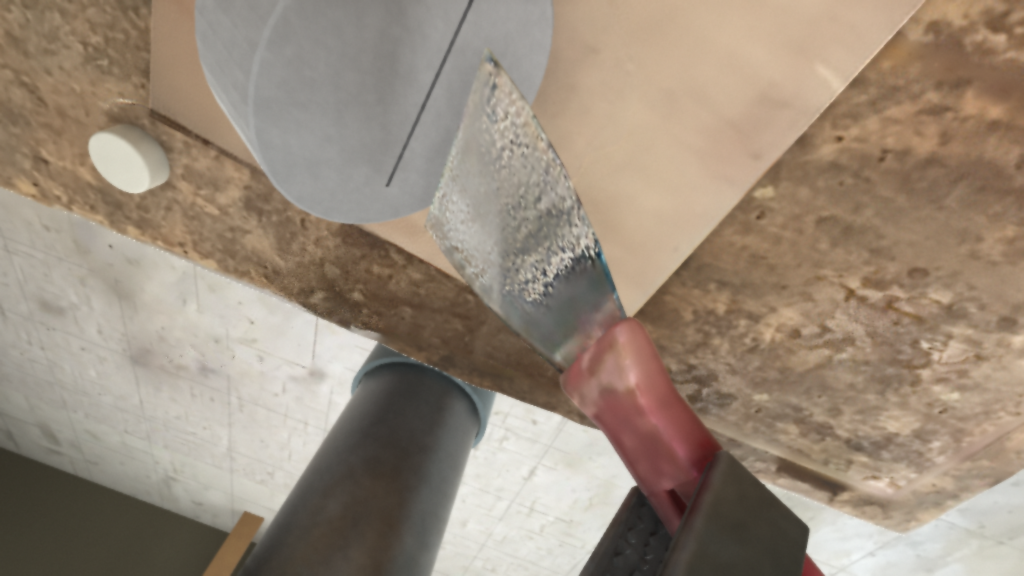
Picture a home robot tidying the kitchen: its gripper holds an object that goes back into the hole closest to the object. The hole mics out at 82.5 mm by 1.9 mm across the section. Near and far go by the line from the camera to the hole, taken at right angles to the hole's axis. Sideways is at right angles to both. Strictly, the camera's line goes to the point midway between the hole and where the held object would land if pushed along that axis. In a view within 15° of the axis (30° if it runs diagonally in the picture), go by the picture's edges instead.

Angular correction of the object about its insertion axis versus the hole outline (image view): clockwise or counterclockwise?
clockwise
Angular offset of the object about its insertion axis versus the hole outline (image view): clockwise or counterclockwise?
counterclockwise
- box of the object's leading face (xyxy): [425, 47, 486, 226]
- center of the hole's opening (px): x=425, y=101
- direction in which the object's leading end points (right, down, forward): [-0.54, -0.78, 0.32]
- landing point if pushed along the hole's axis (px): x=413, y=111
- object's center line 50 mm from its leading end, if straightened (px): x=535, y=249
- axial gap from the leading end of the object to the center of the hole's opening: 2.50 cm
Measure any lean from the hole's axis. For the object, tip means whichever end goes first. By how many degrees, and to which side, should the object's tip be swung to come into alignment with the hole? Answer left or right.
4.8 degrees, left
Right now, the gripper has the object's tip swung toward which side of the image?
Right
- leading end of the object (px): x=450, y=153
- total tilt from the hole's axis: 4.9°
